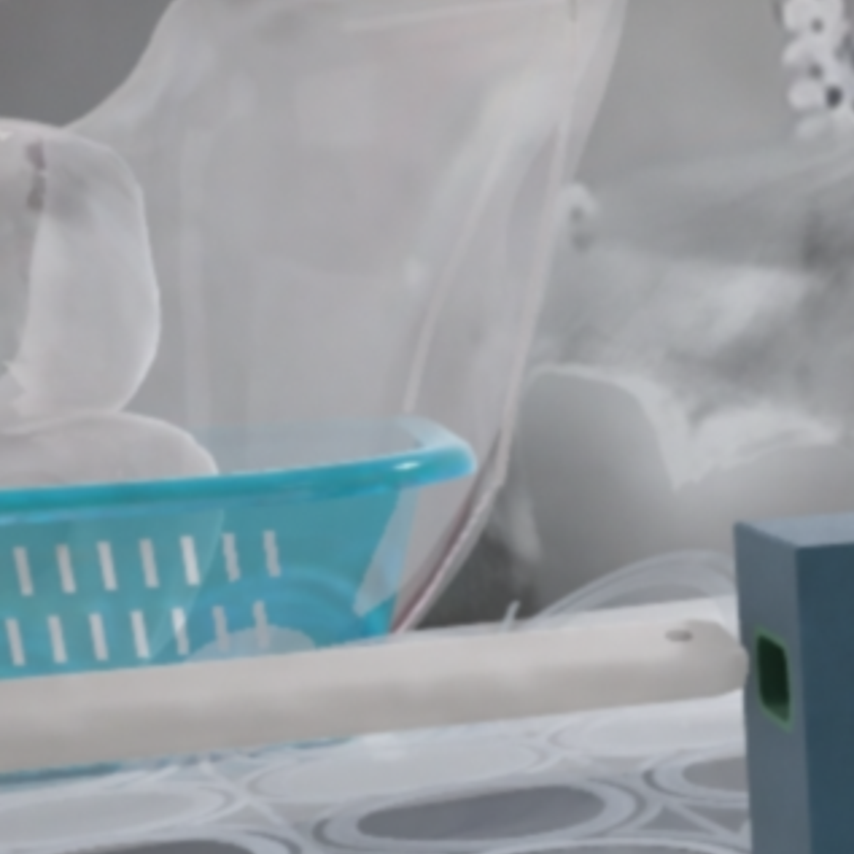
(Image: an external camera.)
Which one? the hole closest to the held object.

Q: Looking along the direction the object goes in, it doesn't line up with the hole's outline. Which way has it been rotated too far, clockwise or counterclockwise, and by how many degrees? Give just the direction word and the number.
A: clockwise 15
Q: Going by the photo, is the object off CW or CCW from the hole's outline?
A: It's off 15° CW.
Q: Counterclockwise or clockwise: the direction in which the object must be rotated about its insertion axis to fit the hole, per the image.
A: counterclockwise
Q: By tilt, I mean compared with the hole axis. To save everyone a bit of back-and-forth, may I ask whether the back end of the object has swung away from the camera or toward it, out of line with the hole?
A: Toward
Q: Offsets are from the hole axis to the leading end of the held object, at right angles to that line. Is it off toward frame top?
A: Yes
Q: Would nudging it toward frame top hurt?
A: Yes
